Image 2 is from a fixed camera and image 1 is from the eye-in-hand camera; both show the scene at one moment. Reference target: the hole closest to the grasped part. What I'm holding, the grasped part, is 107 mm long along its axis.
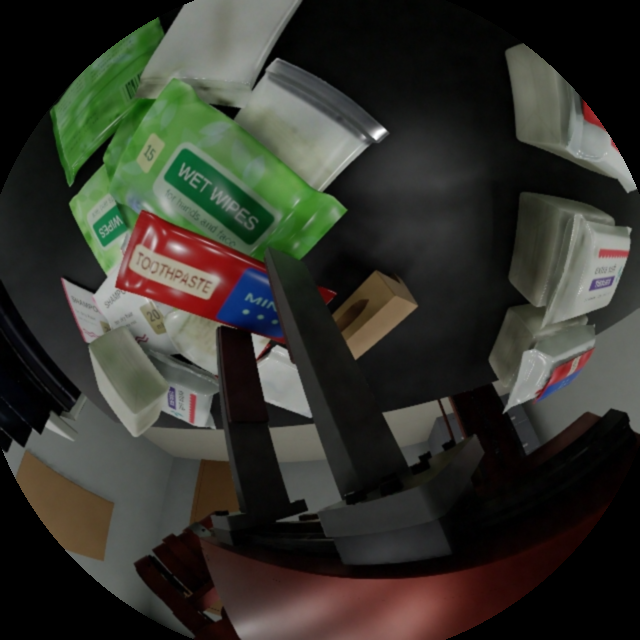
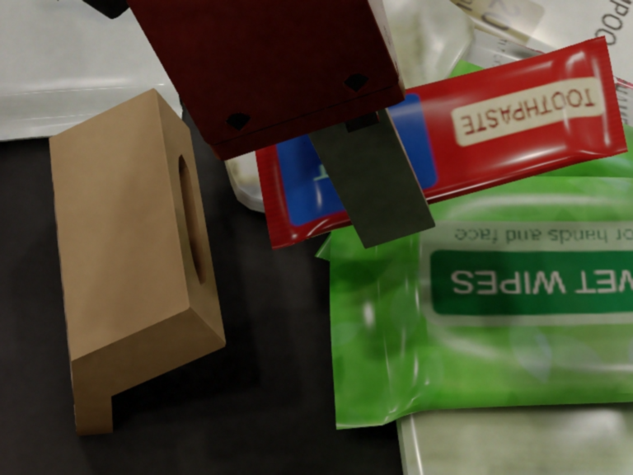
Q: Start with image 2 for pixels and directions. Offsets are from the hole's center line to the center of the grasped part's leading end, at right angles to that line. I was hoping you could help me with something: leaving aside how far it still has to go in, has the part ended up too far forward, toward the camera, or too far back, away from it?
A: back
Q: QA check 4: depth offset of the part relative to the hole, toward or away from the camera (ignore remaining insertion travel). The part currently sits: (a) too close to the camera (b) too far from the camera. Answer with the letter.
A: b
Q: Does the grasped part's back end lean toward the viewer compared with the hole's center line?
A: no
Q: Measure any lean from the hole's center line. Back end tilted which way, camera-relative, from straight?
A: Away from the camera.
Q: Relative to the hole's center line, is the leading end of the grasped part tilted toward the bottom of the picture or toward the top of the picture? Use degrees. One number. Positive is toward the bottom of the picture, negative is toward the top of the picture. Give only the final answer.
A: -9
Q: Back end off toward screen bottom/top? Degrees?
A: Toward screen bottom, 9°
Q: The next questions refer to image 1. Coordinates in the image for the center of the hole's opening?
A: (339, 325)
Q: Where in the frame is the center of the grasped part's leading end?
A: (310, 321)
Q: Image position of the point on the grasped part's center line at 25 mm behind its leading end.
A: (272, 307)
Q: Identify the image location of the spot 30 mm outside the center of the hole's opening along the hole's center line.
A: (305, 321)
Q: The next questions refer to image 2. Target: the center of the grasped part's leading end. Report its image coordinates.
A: (260, 187)
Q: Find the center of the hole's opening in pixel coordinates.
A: (191, 218)
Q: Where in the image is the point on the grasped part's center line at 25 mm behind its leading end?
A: (344, 163)
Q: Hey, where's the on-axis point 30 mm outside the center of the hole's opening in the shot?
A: (284, 175)
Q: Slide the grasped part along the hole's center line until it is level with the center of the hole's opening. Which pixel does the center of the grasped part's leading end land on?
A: (196, 216)
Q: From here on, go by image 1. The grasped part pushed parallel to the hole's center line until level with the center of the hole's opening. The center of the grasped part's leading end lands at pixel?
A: (333, 324)
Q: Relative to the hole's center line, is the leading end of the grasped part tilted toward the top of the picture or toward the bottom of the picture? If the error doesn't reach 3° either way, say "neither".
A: down
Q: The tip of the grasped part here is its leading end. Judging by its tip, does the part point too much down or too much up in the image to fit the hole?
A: down
